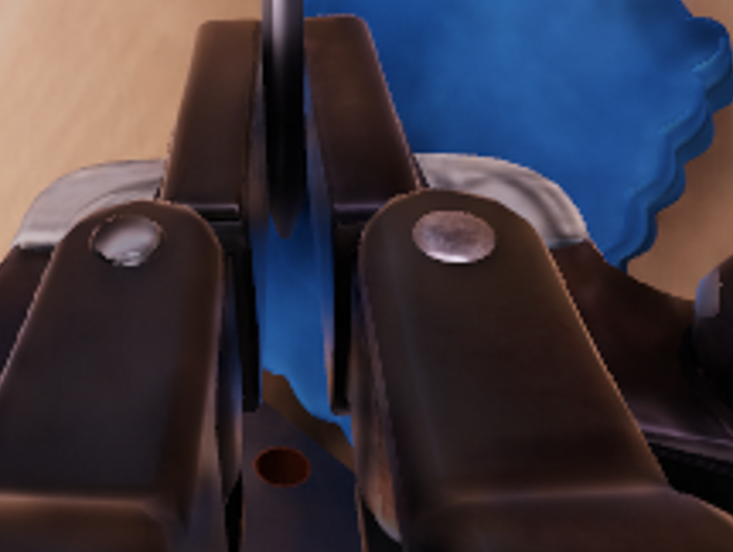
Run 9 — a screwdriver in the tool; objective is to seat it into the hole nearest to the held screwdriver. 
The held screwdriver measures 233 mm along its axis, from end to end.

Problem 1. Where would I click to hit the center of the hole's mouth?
(282, 466)
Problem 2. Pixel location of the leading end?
(285, 234)
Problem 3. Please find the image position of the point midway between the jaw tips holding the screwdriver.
(284, 100)
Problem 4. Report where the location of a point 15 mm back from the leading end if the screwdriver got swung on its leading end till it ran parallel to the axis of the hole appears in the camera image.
(288, 109)
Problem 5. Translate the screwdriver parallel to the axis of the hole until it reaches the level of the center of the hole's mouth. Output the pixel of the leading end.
(281, 454)
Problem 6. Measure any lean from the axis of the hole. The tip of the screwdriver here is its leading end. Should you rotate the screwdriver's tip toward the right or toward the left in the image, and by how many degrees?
Toward the left, 3.0°
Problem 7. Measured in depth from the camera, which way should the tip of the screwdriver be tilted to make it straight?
Toward the camera
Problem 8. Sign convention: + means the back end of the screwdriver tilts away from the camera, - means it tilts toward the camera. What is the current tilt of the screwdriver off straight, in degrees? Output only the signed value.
-4.9
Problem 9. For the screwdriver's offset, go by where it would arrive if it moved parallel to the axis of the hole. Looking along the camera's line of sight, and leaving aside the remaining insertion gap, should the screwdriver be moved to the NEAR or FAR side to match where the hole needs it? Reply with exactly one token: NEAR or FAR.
NEAR
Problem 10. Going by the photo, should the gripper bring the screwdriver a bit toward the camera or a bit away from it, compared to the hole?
A bit toward the camera, 2.0 mm.
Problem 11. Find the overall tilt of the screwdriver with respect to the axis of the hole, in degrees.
5.7°
